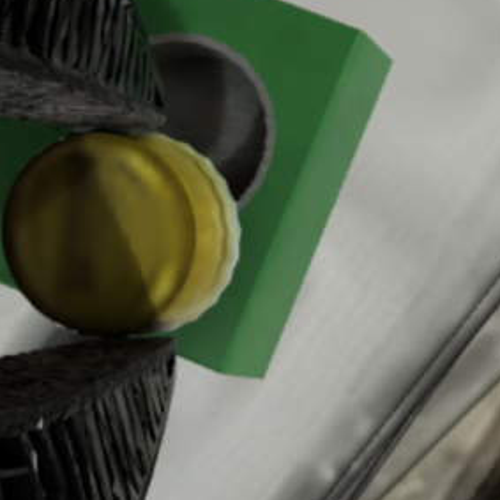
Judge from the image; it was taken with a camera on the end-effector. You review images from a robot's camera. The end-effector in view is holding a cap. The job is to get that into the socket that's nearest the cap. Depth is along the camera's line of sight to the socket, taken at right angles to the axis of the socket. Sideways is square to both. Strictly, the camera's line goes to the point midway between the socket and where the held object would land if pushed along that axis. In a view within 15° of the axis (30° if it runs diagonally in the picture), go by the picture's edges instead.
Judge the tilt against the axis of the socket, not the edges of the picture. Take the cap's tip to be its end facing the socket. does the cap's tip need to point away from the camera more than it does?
no
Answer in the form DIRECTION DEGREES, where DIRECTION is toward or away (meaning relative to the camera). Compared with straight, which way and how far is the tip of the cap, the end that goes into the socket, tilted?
away 3.6
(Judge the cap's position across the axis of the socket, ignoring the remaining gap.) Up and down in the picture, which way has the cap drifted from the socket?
Down
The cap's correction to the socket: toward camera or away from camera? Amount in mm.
Away from camera, 8.8 mm.
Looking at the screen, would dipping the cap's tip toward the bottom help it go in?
Yes
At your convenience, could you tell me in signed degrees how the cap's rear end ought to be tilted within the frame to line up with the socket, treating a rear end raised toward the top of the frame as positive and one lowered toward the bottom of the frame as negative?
+7.8°
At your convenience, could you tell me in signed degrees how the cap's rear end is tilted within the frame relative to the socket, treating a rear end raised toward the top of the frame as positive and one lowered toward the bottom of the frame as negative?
-7.8°
